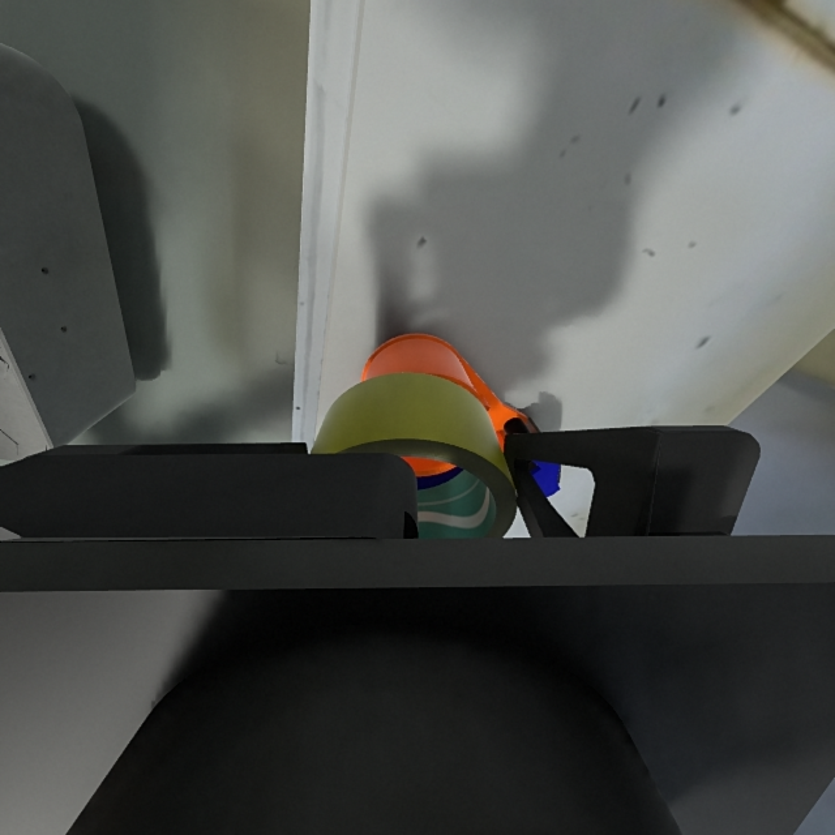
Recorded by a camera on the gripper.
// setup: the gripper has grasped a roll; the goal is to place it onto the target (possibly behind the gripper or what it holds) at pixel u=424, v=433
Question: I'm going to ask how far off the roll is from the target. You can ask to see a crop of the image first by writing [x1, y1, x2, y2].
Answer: [180, 280, 480, 580]
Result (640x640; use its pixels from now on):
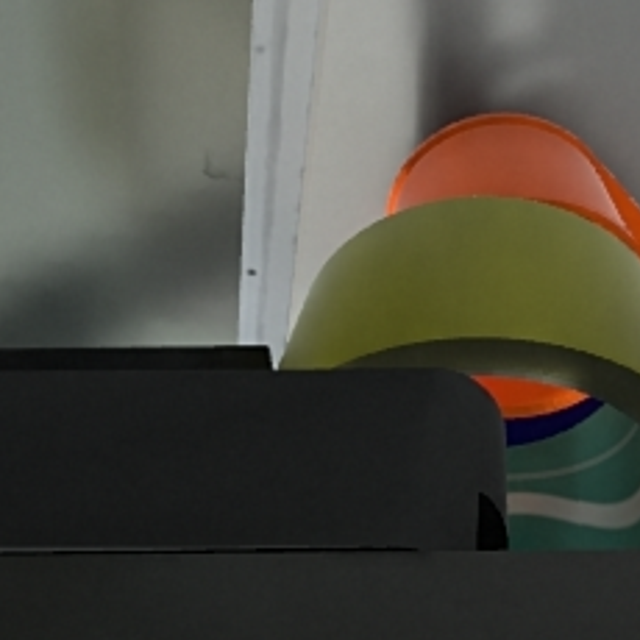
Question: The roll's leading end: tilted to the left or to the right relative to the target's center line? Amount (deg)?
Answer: Right, 5°
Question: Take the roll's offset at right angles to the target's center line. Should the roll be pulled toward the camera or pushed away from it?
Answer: pulled
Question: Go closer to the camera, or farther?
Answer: Closer.
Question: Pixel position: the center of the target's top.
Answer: (521, 326)
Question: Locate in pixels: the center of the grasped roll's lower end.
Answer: (486, 355)
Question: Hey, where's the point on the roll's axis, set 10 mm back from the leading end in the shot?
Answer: (485, 383)
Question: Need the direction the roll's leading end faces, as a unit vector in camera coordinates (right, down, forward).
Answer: [-0.01, -0.61, 0.79]
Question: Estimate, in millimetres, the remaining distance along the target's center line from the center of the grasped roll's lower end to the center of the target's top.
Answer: 7.4 mm
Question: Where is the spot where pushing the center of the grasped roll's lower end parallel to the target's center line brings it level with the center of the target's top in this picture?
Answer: (484, 336)
